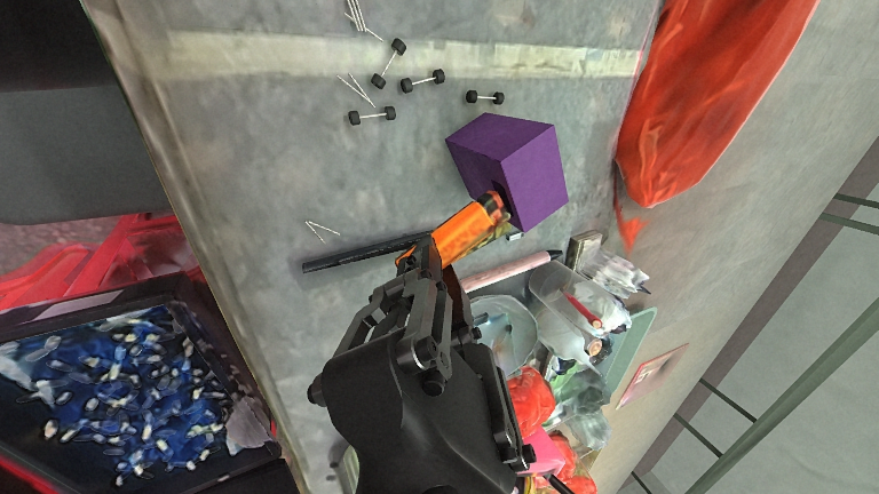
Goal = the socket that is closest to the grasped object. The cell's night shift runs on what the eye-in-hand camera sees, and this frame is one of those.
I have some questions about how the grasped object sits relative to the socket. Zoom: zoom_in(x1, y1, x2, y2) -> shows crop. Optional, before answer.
zoom_in(430, 140, 550, 260)
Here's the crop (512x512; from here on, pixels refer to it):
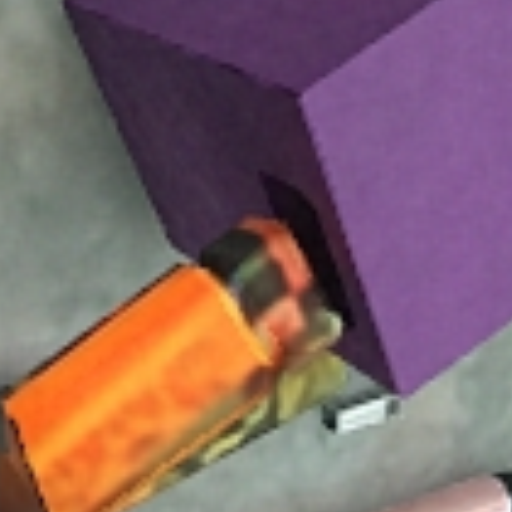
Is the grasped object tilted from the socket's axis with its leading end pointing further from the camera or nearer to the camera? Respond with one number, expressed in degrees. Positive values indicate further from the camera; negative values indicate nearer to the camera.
-2
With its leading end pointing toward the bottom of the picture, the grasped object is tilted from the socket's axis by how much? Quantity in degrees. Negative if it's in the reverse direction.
-1
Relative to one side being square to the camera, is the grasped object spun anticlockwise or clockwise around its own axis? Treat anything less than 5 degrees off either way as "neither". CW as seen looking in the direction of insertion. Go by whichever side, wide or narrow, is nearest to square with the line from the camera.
Clockwise
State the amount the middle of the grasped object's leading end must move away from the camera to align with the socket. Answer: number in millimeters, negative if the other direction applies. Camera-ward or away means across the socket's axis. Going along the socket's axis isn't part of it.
+0.7
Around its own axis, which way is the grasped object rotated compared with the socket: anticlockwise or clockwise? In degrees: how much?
Anticlockwise, 18 degrees
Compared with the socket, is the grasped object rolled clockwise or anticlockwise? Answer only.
Anticlockwise
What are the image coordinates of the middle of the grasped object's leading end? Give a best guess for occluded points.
(304, 271)
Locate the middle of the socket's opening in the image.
(309, 254)
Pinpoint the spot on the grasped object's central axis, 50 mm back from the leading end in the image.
(53, 458)
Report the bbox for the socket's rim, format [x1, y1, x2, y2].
[257, 171, 354, 328]
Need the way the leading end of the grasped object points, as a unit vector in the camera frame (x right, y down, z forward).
[0.80, -0.60, 0.04]
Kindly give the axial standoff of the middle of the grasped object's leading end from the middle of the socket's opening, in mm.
2.5 mm
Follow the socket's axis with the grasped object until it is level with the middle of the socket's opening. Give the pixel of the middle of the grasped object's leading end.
(317, 262)
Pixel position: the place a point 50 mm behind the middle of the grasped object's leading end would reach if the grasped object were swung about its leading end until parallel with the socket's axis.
(50, 452)
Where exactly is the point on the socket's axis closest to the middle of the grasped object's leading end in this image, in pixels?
(296, 262)
